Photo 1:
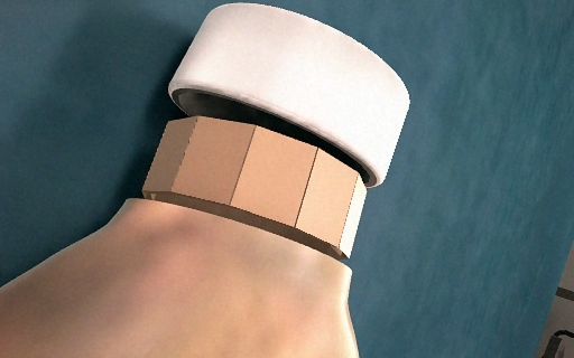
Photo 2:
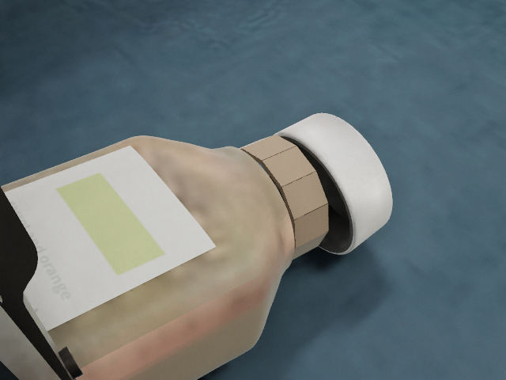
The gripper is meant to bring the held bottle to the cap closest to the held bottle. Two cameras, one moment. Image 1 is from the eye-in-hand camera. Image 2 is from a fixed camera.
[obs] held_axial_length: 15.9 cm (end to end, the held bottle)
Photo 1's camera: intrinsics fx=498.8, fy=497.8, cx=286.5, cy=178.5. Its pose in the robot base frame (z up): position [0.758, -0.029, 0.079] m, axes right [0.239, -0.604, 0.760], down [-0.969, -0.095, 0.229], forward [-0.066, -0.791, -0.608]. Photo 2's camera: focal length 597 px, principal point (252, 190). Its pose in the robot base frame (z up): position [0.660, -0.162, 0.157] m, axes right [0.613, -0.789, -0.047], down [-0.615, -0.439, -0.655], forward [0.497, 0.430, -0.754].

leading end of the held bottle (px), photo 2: (288, 192)
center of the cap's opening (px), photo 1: (273, 142)
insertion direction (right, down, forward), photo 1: [0.39, -0.91, 0.14]
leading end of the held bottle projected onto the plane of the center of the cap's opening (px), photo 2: (301, 184)
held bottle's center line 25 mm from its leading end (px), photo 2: (218, 225)
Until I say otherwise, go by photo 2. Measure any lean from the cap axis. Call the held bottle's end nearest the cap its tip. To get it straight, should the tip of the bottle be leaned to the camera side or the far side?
Lean it 6.5° to the camera side.
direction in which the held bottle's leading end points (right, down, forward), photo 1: [0.28, -0.93, 0.25]
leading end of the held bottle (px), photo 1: (265, 163)
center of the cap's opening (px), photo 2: (307, 195)
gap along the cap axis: 4.7 mm
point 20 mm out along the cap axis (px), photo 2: (253, 229)
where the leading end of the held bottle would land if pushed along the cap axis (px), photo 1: (276, 139)
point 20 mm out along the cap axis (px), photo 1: (229, 244)
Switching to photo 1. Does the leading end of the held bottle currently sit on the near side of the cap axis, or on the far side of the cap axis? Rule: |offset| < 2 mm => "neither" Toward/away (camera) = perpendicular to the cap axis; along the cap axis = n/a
near side
